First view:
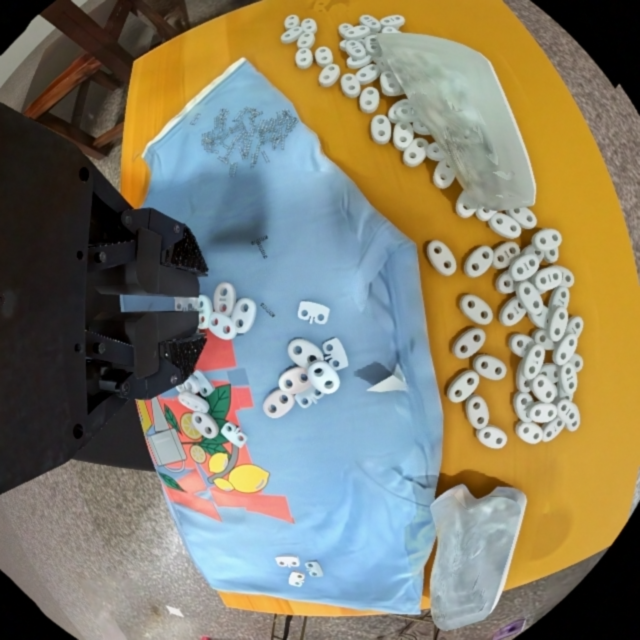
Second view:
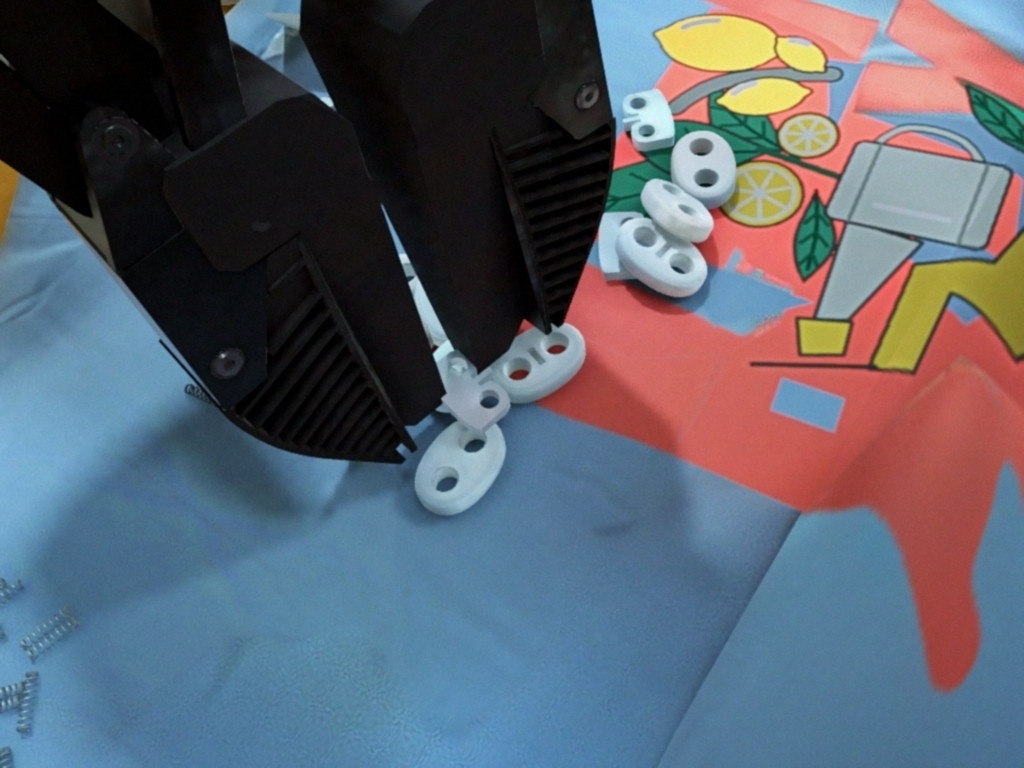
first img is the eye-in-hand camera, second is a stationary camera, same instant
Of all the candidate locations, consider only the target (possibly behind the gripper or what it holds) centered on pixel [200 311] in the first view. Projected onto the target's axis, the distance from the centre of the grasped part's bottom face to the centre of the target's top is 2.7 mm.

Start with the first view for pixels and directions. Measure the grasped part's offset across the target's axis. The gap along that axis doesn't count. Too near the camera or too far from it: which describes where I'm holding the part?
Too far from it.

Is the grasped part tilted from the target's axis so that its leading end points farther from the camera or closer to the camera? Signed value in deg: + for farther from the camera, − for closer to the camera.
-8

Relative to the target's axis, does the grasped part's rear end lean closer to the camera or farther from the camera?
Farther
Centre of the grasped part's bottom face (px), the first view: (187, 304)
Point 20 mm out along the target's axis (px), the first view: (183, 311)
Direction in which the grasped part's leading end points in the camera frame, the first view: [0.31, -0.03, 0.95]
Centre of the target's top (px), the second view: (462, 362)
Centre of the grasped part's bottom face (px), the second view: (470, 392)
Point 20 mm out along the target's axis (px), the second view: (444, 310)
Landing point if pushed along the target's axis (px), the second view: (472, 398)
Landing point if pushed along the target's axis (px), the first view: (189, 304)
